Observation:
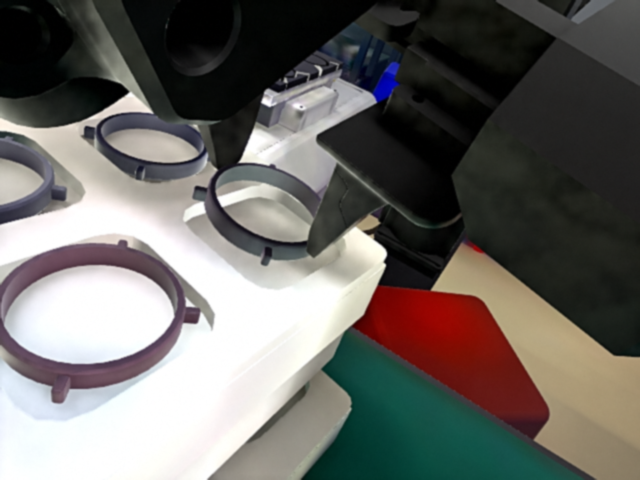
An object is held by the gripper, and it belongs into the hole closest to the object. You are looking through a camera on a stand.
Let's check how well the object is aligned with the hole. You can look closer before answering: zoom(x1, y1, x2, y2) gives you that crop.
zoom(110, 120, 390, 400)
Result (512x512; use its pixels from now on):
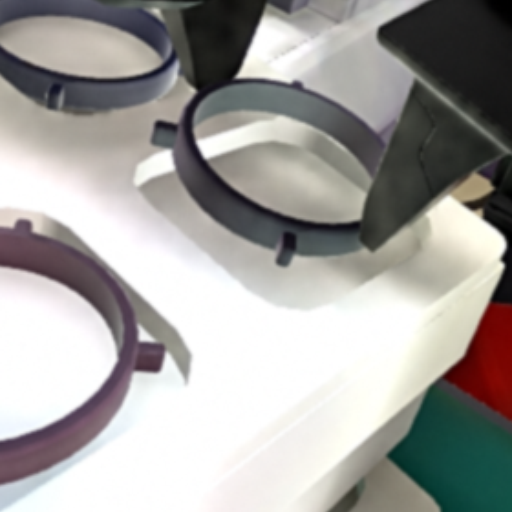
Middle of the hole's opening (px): [290, 202]
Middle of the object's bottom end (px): [285, 175]
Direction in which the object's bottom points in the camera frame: [-0.39, 0.70, 0.60]
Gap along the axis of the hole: 5.4 mm
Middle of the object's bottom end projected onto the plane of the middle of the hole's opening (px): [279, 196]
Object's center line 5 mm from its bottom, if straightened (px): [291, 156]
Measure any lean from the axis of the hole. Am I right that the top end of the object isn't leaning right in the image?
No
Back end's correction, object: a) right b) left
b
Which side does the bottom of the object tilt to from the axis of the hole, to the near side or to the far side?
Far side
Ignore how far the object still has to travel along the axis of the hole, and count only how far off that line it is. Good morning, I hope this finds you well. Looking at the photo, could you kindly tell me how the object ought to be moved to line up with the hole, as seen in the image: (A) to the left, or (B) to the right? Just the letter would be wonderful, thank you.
B
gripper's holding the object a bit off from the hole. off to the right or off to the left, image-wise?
to the left
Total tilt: 6°
